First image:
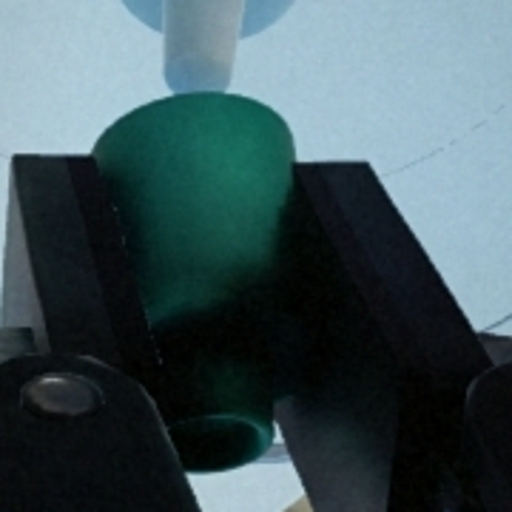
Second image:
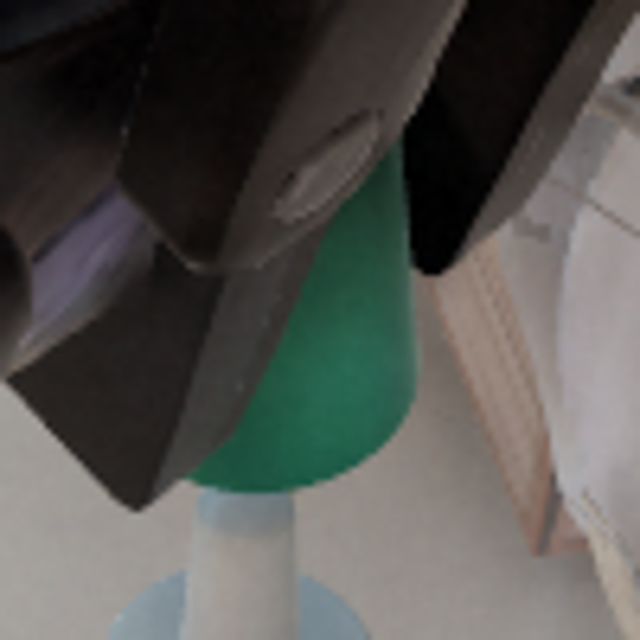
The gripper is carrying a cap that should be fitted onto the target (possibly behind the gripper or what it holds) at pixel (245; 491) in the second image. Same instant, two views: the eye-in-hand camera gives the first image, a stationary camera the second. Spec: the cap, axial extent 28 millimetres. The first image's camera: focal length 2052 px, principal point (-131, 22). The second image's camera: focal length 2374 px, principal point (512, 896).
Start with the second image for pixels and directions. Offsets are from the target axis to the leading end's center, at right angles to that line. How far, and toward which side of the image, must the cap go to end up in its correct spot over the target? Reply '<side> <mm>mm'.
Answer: left 1.4mm
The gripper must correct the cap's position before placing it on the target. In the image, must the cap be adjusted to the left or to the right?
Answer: To the left
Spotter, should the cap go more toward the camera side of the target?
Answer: No
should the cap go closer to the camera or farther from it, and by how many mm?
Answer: farther from the camera, 0.7 mm
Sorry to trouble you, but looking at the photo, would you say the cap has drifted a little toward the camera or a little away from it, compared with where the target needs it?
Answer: toward
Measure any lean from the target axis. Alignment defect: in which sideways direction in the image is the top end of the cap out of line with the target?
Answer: Left
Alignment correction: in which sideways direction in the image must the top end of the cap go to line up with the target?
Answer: Right
